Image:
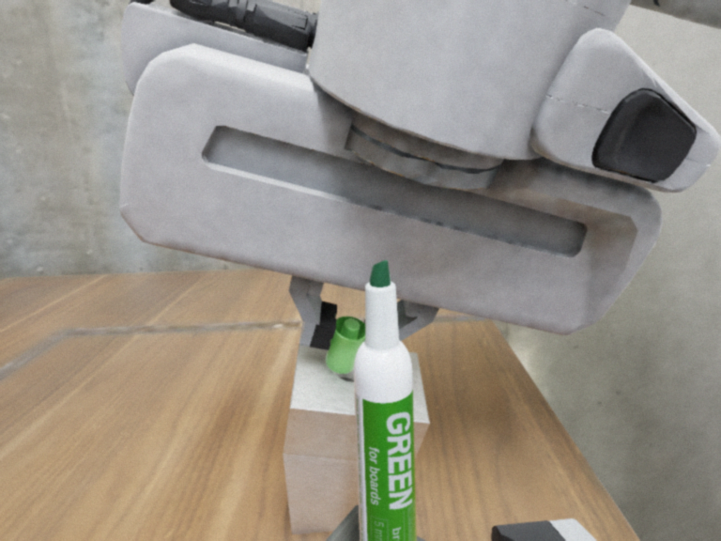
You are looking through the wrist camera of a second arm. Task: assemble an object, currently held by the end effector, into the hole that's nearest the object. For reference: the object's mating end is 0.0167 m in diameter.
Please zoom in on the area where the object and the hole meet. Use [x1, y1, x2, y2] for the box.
[280, 290, 400, 410]
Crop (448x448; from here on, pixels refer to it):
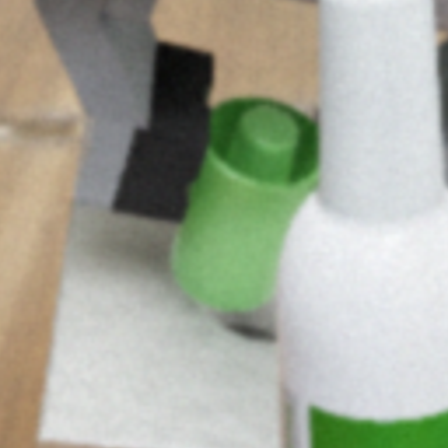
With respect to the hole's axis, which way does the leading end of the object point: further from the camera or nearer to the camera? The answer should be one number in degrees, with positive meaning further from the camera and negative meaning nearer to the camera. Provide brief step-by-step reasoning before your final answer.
Leading end at x=225, y=268
20 mm back along its center line: x=258, y=164
If it were straight, that would be at x=250, y=158
The difference has a component of 3.5 px nearer to the camera
At about 4.99 px/mm, that's 3.5 / 4.99 = 0.7 mm
Its rear end leans asin(0.7 / 20) = 2° that way, so its leading end points further from the camera
Answer: 2
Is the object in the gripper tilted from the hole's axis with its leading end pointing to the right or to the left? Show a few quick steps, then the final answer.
Leading end at x=225, y=268
20 mm back along its center line: x=258, y=164
If it were straight, that would be at x=250, y=158
The difference has a component of 9.4 px to the right
At about 7.66 px/mm, that's 9.4 / 7.66 = 1.2 mm
Its rear end leans asin(1.2 / 20) = 3° that way, so its leading end points to the left
Answer: left
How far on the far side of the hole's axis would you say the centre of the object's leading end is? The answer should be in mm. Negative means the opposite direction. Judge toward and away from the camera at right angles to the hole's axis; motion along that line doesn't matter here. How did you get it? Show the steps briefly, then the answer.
Leading end at x=225, y=268, hole at x=262, y=291
Gap along the axis ≈ 3.8 mm
Pushed straight in, it lands at x=221, y=288
Its miss has a component of 6.1 px nearer to the camera
Scale that way ≈ 5.17 px/mm
Offset = 6.1 / 5.17 = 1.2 mm
Answer: -1.2
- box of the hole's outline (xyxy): [197, 245, 327, 341]
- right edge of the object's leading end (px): x=280, y=283
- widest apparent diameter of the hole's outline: 131 px
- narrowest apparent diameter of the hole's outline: 93 px
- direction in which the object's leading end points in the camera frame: [-0.24, 0.80, 0.56]
